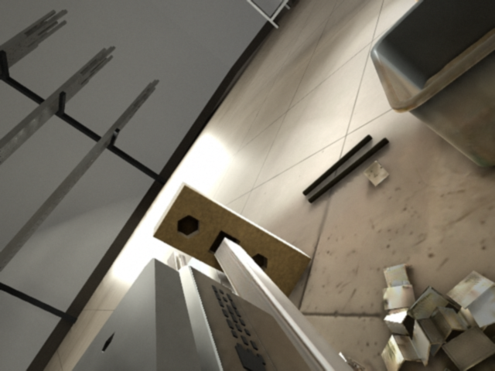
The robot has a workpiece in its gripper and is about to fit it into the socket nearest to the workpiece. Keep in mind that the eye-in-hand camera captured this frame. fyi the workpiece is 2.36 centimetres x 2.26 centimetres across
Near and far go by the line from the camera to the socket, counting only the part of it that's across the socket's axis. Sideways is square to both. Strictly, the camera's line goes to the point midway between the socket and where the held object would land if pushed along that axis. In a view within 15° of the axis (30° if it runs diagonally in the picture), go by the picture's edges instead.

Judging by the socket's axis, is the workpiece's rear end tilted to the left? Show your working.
Leading end at (227, 250)
50 mm back along its center line: (238, 264)
If it were straight, that would be at (237, 266)
The difference has a component of 1.5 px to the right
At about 1.01 px/mm, that's 1.5 / 1.01 = 1.5 mm
Its rear end leans asin(1.5 / 50) = 2° that way, so its leading end points to the left
=> No

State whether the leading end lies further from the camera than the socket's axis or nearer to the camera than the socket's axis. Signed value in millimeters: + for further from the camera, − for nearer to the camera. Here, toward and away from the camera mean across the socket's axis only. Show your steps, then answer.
Leading end at (227, 250), socket at (224, 246)
Gap along the axis ≈ 1.8 mm
Pushed straight in, it lands at (227, 250)
Its miss has a component of 4.6 px further from the camera
Scale that way ≈ 0.81 px/mm
Offset = 4.6 / 0.81 = 5.7 mm
=> +5.7
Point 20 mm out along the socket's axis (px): (227, 252)
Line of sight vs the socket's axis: 21°
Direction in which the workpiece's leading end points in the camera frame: [-0.27, -0.09, 0.96]
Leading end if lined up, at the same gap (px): (224, 246)
